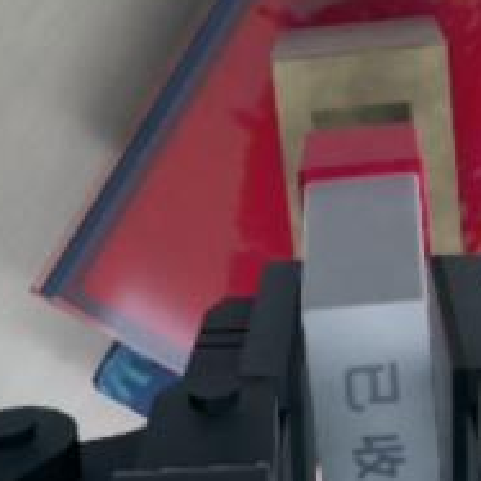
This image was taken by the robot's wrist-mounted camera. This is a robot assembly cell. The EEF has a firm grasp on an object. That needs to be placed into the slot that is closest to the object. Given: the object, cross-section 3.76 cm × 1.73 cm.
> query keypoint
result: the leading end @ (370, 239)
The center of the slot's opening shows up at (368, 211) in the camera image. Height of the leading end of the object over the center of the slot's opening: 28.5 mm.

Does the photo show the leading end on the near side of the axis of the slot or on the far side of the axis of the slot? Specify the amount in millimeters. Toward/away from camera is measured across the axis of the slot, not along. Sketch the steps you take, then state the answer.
Leading end at (370, 239), slot at (368, 211)
Gap along the axis ≈ 28.5 mm
Pushed straight in, it lands at (367, 189)
Its miss has a component of 21.9 px to the near side
Scale that way ≈ 5.26 px/mm
Offset = 21.9 / 5.26 = 4.2 mm
Answer: near side, 4.2 mm

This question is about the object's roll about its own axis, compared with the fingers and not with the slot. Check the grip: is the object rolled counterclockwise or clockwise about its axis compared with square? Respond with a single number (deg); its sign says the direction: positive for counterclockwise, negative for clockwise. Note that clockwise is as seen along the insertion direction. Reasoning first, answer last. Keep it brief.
Across its leading end, its midline runs from (315, 244) to (424, 234)
Square in the fingers, that would run from (315, 241) to (424, 238)
So it's rolled about 4° counterclockwise
Answer: +4

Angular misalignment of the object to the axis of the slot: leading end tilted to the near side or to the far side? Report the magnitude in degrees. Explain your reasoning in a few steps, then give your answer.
Leading end at (370, 239)
50 mm back along its center line: (375, 386)
If it were straight, that would be at (377, 375)
The difference has a component of 11.8 px to the far side
At about 7.71 px/mm, that's 11.8 / 7.71 = 1.5 mm
Its rear end leans asin(1.5 / 50) = 2° that way, so its leading end points to the near side
Answer: near side, 2 degrees

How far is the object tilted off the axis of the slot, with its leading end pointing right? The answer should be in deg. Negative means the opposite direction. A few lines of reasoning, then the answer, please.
Leading end at (370, 239)
50 mm back along its center line: (375, 386)
If it were straight, that would be at (377, 375)
The difference has a component of 2.3 px left
At about 8.45 px/mm, that's 2.3 / 8.45 = 0.3 mm
Its rear end leans asin(0.3 / 50) = 0° that way
Answer: 0

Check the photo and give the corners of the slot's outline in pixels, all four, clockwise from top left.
(304, 111), (411, 100), (429, 306), (327, 316)

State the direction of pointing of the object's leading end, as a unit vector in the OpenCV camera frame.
[-0.02, -0.33, 0.95]

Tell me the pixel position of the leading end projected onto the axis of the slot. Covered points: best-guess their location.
(371, 264)

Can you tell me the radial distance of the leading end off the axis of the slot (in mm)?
4.2 mm
